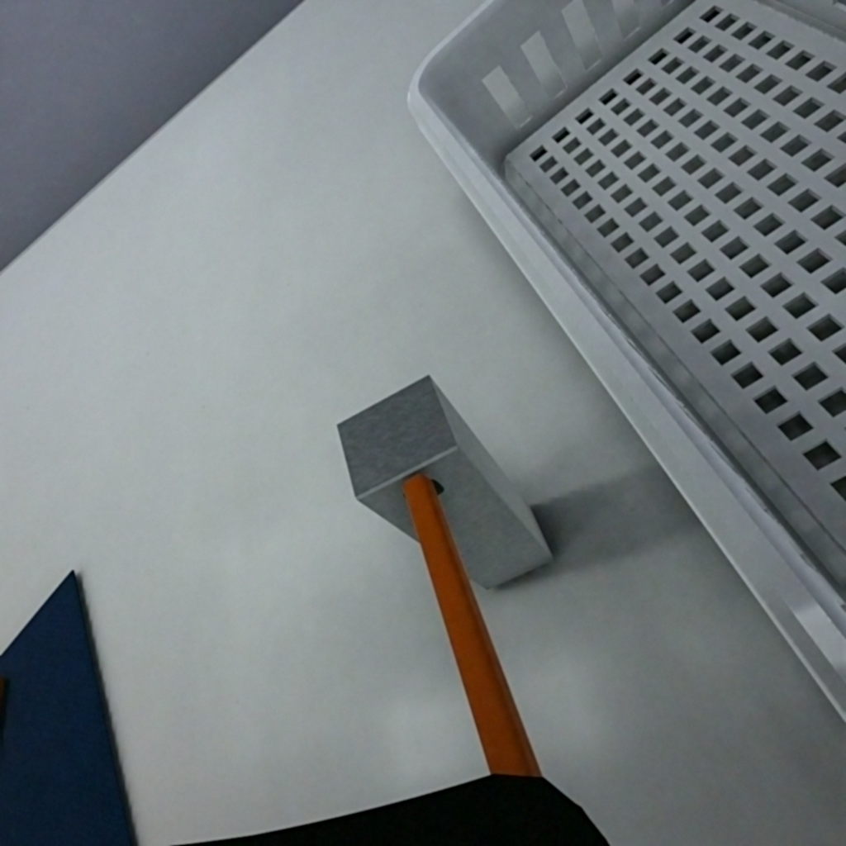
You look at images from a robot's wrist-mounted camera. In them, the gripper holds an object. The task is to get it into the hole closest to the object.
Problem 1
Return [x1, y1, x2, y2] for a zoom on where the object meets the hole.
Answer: [240, 420, 530, 710]
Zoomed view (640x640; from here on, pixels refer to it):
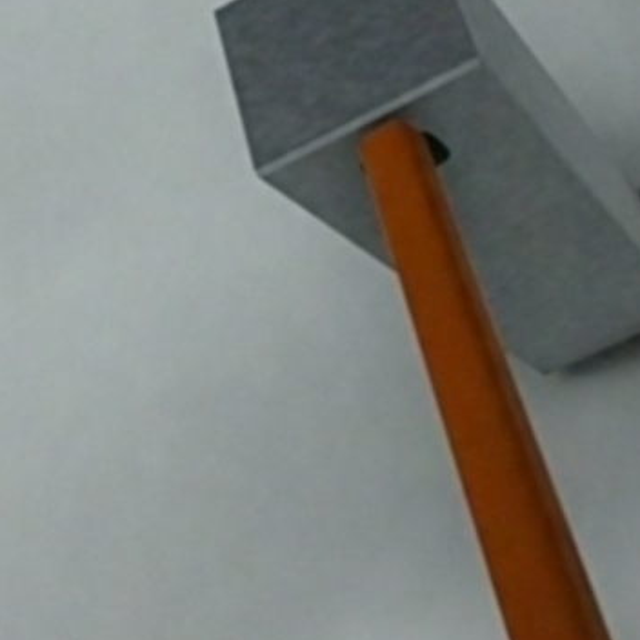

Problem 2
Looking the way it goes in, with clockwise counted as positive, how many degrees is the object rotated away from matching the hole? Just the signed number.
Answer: -7

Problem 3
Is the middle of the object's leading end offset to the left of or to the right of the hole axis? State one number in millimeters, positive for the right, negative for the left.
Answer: -1

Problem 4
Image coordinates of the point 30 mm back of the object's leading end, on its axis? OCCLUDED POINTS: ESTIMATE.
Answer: (539, 577)

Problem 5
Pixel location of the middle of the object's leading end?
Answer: (389, 136)

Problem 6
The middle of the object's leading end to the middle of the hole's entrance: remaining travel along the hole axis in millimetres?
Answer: 1 mm

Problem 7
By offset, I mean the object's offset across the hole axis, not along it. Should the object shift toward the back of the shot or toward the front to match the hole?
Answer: Toward the back

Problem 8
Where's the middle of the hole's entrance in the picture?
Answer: (405, 160)

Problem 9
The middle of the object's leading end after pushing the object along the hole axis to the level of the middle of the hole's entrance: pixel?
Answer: (384, 122)

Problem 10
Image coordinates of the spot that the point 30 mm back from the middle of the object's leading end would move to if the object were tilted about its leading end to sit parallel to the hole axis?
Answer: (537, 579)

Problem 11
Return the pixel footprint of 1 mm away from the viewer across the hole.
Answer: 6.5

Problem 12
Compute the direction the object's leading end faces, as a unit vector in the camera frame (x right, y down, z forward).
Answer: [-0.29, -0.76, 0.59]

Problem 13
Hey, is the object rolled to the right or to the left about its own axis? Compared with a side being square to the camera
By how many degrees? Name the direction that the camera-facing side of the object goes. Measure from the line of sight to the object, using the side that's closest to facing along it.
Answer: Left, 23°

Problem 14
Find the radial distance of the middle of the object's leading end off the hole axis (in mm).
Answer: 6 mm
